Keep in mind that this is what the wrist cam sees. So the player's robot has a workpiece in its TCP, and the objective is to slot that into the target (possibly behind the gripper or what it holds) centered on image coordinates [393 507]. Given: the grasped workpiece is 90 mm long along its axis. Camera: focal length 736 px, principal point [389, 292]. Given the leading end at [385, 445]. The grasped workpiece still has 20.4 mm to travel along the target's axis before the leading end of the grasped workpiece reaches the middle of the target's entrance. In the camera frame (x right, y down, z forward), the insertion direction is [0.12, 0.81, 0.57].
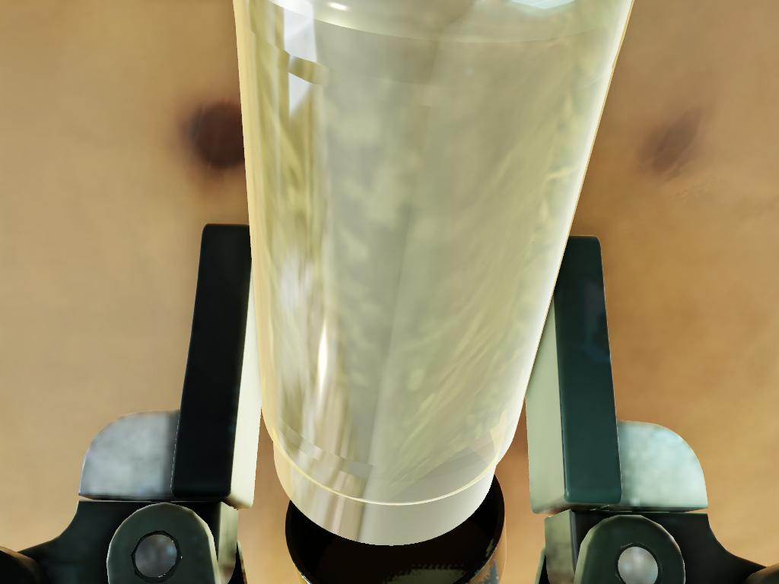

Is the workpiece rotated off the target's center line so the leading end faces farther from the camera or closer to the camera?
Farther
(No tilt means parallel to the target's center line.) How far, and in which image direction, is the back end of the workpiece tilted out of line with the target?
10° to the right
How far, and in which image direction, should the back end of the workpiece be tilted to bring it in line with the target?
10° to the left
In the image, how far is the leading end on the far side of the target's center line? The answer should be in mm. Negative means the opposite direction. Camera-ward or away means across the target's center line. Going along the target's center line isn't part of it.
-2.7
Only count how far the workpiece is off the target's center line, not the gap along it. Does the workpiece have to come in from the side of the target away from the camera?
No
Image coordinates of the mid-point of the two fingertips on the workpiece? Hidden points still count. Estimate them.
[399, 247]
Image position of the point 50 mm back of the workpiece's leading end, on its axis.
[408, 215]
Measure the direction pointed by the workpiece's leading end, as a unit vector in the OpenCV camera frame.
[-0.07, 0.76, 0.64]
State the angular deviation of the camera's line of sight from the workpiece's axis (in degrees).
38°
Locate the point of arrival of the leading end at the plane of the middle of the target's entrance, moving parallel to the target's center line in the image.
[398, 517]
